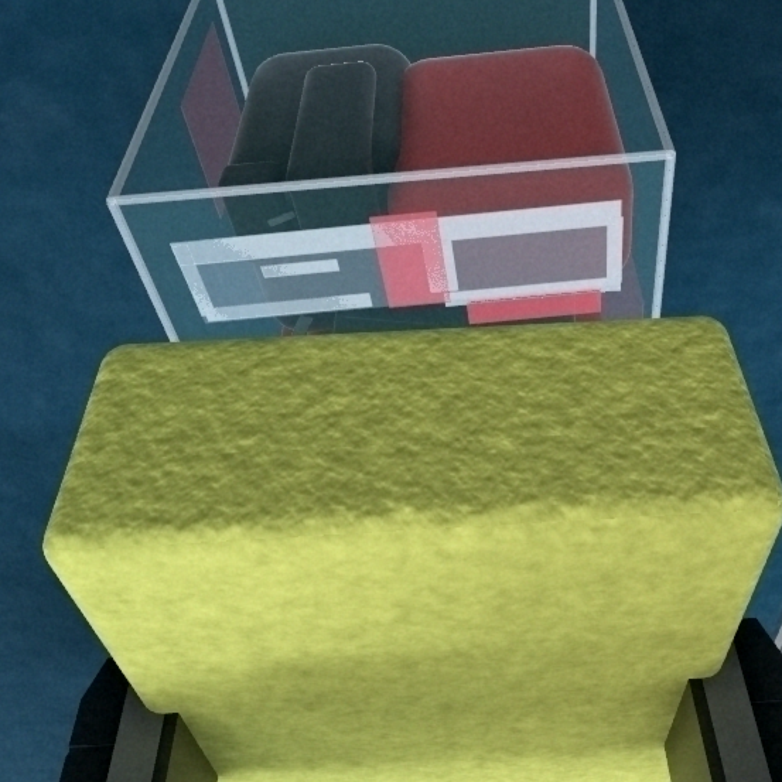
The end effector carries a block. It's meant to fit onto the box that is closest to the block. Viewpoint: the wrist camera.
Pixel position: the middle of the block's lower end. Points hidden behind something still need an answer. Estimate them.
[435, 545]

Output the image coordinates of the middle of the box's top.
[430, 412]

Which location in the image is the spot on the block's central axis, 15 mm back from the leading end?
[438, 643]

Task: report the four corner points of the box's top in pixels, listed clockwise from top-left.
[98, 200], [680, 151], [640, 546], [273, 574]

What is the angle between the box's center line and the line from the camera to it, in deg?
51.9

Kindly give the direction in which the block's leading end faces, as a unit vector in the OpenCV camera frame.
[-0.06, -0.69, 0.73]

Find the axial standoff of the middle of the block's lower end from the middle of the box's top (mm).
29.3

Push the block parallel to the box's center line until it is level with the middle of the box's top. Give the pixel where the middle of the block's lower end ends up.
[434, 392]

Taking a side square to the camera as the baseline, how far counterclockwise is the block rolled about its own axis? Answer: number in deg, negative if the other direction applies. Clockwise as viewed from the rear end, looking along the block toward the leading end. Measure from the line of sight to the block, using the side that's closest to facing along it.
1.6

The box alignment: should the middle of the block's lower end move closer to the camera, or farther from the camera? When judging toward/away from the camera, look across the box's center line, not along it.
Farther

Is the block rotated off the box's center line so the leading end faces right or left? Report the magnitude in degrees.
1.0° left

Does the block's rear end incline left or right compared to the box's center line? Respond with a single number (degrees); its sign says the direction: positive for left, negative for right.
-1.0

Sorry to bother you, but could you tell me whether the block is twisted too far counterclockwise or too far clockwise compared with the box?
Clockwise

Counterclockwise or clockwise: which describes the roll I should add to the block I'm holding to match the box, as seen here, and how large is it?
Counterclockwise, 3.7°.
